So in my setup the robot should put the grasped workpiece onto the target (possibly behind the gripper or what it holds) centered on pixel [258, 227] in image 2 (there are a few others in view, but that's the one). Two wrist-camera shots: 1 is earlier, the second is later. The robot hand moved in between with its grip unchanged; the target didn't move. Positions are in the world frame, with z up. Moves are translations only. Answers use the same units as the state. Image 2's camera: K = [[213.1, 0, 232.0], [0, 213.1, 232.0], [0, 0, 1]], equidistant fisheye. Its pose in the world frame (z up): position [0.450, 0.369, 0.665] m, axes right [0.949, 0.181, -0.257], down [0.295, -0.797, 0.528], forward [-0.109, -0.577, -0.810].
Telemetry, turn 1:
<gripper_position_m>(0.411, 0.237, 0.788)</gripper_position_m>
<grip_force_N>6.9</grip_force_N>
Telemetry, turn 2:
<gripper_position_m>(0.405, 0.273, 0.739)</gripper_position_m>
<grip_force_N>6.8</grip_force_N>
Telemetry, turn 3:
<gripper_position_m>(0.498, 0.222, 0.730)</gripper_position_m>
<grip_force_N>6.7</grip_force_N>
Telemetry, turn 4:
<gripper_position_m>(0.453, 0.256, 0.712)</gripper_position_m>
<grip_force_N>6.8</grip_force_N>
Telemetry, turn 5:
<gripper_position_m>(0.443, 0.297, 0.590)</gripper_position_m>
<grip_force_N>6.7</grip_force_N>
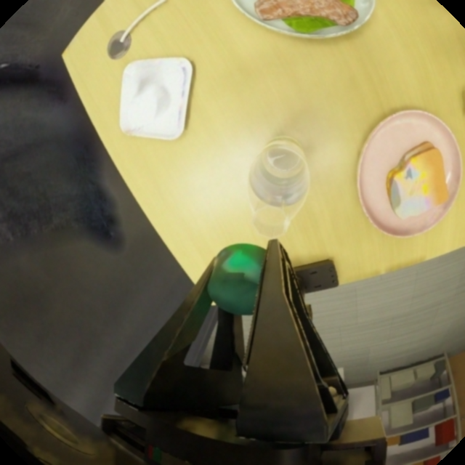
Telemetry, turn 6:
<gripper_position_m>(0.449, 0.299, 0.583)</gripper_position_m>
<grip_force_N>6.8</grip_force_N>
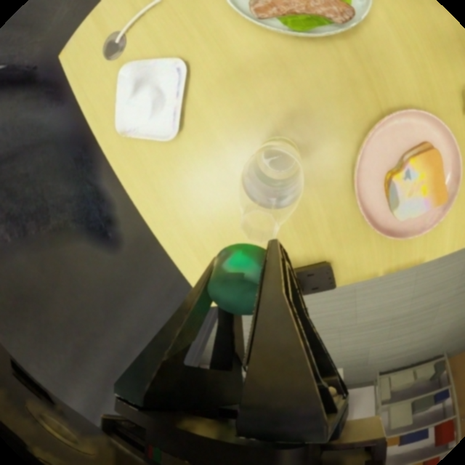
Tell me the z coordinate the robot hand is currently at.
0.583
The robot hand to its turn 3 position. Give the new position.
(0.498, 0.222, 0.730)
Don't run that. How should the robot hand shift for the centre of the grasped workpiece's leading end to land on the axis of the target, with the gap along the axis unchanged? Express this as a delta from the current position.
(0.000, 0.002, 0.000)
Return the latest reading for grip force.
6.8 N
